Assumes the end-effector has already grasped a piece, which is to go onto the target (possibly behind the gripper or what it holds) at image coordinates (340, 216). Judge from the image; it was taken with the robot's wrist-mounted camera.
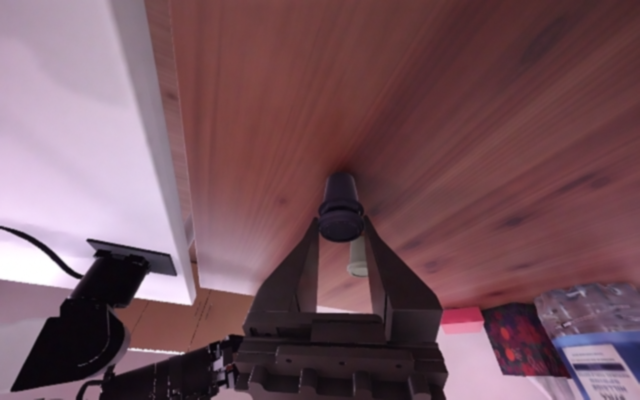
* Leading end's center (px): (340, 224)
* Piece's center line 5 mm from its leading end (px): (340, 230)
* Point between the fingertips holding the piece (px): (341, 222)
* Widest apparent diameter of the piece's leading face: 48 px
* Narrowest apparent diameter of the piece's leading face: 27 px
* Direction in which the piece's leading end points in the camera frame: [0.05, -0.76, 0.65]
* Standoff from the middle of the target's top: 5.7 mm
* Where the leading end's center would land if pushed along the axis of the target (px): (340, 218)
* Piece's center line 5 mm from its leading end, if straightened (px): (340, 230)
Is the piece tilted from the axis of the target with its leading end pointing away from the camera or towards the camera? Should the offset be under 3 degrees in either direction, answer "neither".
neither
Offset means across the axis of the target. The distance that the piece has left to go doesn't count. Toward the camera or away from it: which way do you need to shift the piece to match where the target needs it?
Toward
